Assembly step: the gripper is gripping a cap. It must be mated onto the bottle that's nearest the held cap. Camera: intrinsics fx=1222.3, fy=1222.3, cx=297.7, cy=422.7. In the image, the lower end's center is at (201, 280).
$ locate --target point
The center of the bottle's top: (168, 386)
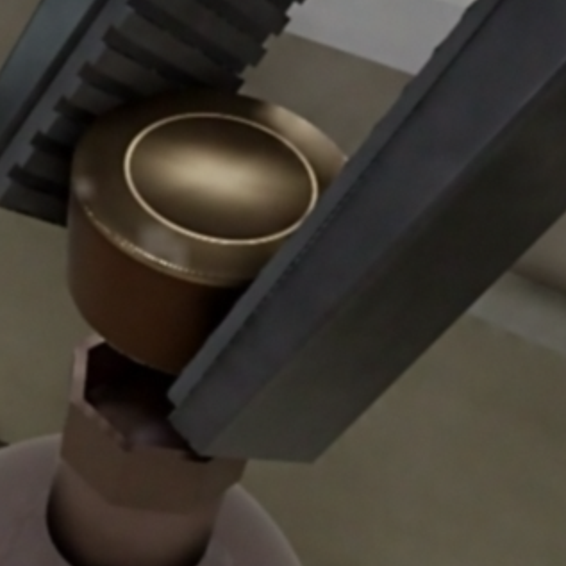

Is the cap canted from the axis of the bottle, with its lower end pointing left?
no
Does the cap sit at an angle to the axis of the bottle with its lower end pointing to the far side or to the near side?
far side
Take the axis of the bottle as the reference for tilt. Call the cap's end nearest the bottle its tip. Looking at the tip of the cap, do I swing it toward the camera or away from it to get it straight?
Toward
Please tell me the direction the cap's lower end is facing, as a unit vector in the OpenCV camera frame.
[-0.20, 0.62, 0.76]
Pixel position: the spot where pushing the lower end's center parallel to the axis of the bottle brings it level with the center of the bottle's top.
(169, 390)
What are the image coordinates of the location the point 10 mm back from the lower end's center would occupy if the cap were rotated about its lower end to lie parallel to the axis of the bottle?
(222, 207)
